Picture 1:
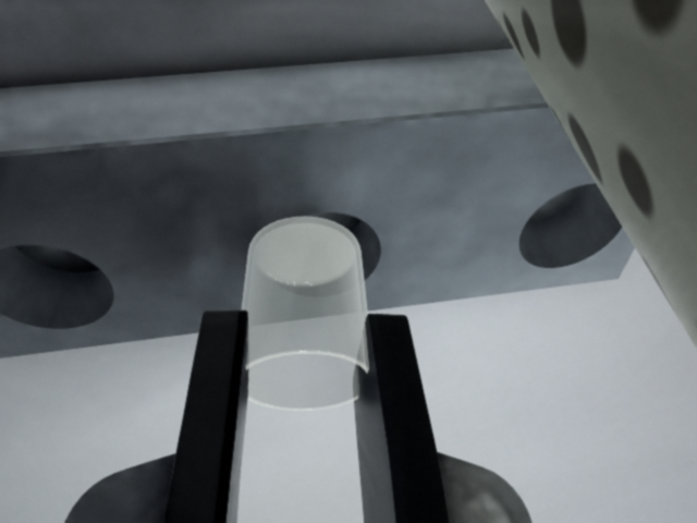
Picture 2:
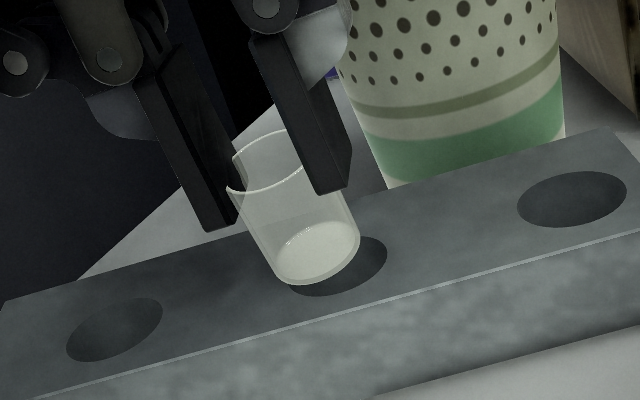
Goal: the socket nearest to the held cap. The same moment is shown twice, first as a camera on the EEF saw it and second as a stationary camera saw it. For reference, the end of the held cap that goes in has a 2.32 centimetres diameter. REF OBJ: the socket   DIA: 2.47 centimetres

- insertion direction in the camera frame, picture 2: [0.29, 0.85, 0.44]
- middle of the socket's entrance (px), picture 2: [336, 265]
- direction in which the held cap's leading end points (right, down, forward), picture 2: [0.38, 0.75, 0.53]

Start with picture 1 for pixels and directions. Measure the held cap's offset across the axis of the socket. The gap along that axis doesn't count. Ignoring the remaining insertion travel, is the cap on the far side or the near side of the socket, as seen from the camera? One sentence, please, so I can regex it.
It is on the near side.
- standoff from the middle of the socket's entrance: 2 mm
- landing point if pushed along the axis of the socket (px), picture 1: [304, 245]
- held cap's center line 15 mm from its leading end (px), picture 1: [305, 314]

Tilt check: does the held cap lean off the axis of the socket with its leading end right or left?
right

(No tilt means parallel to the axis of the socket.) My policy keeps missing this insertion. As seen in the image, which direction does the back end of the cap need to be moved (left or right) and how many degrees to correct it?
Right, 6 degrees

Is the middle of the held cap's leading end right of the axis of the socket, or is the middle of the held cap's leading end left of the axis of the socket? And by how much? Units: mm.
4 mm left

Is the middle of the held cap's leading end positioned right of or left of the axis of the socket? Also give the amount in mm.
4 mm left
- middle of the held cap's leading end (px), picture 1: [305, 251]
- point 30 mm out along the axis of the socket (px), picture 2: [298, 154]
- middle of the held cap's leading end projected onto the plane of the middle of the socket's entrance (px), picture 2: [320, 260]
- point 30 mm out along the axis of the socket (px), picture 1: [344, 378]
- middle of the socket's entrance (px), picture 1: [323, 257]

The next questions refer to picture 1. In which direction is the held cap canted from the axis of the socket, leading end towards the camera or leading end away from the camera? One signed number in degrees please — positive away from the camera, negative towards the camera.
-7
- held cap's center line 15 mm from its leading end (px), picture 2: [292, 206]
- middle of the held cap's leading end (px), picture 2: [317, 253]

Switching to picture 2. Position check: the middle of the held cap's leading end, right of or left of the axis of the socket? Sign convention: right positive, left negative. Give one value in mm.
-3

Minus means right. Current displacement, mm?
3 mm
